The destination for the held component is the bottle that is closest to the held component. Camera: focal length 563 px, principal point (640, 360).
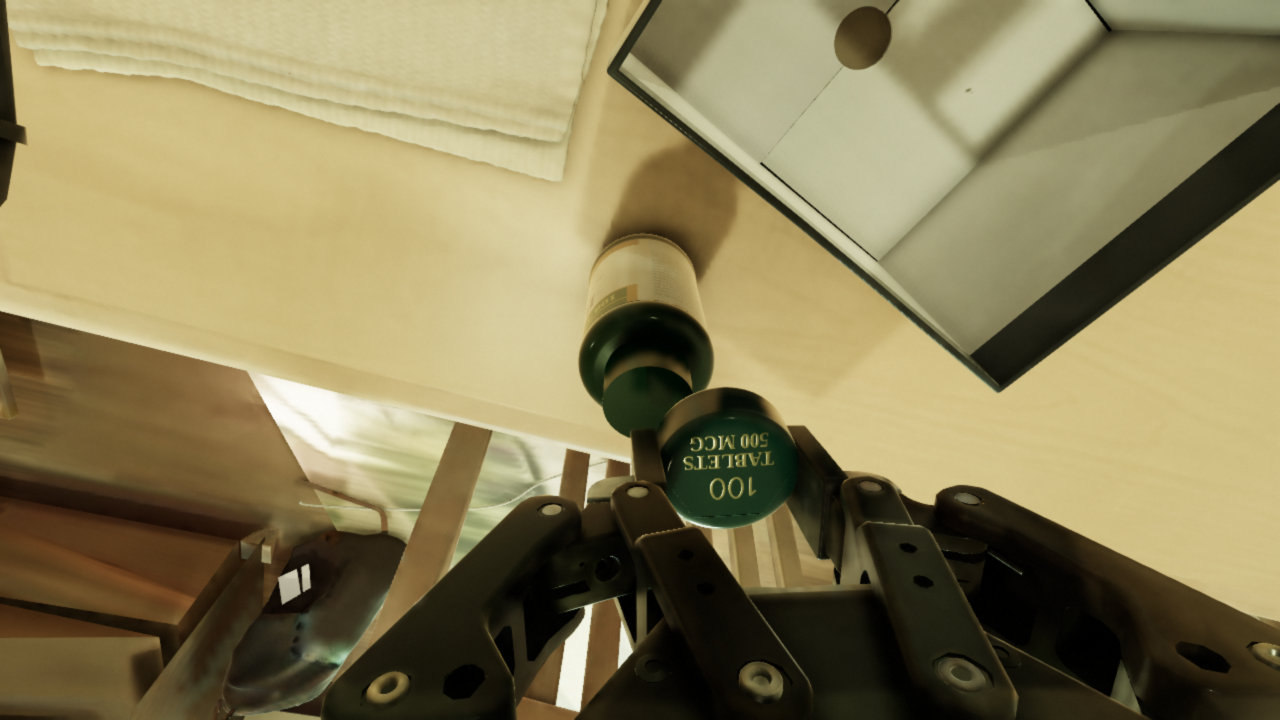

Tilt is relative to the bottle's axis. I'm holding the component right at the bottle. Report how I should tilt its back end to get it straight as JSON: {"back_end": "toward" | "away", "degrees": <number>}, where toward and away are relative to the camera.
{"back_end": "away", "degrees": 5.4}
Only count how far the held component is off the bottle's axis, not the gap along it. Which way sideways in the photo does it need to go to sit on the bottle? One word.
left
